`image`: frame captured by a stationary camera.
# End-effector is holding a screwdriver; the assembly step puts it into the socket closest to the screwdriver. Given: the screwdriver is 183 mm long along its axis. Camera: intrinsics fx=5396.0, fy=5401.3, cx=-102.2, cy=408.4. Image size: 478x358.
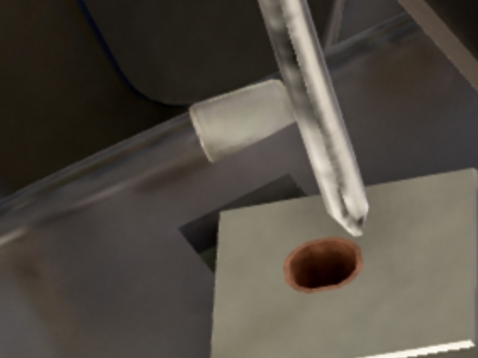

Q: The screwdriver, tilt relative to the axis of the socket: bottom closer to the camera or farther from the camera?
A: farther

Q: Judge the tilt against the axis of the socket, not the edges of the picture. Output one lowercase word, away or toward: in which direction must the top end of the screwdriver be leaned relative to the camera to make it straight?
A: away

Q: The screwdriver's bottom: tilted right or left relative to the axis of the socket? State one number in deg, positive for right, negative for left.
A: -1

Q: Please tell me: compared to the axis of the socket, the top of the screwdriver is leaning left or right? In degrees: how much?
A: 1° right
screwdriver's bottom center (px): [357, 233]
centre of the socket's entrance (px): [322, 264]
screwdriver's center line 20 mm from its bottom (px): [322, 131]
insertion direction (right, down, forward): [0.31, 0.67, 0.67]
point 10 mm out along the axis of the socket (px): [297, 197]
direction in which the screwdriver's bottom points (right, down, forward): [0.24, 0.48, 0.84]
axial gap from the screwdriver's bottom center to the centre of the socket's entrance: 2.9 mm
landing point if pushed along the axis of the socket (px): [364, 252]
